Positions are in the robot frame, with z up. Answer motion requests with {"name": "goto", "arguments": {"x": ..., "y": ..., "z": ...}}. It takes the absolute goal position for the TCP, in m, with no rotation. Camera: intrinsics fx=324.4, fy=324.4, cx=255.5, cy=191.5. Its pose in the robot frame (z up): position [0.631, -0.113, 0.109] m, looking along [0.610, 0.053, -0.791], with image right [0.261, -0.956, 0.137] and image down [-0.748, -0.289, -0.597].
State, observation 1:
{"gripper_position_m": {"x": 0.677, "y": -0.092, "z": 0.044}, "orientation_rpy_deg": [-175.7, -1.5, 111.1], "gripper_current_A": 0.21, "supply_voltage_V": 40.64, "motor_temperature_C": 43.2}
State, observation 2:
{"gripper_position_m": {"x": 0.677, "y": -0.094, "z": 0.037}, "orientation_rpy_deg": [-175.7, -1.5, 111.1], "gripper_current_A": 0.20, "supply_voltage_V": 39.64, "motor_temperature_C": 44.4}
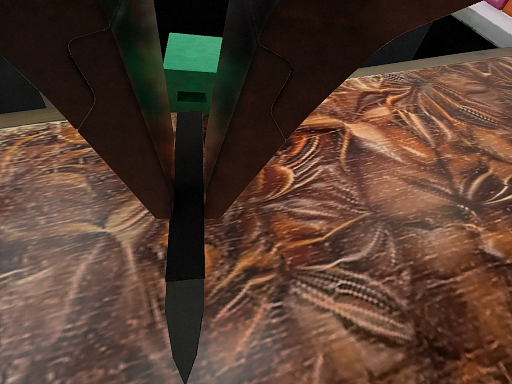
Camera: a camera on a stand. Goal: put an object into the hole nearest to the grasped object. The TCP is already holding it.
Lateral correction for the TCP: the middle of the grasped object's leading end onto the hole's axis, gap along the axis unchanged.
{"name": "goto", "arguments": {"x": 0.678, "y": -0.094, "z": 0.039}}
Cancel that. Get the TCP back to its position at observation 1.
{"name": "goto", "arguments": {"x": 0.677, "y": -0.092, "z": 0.044}}
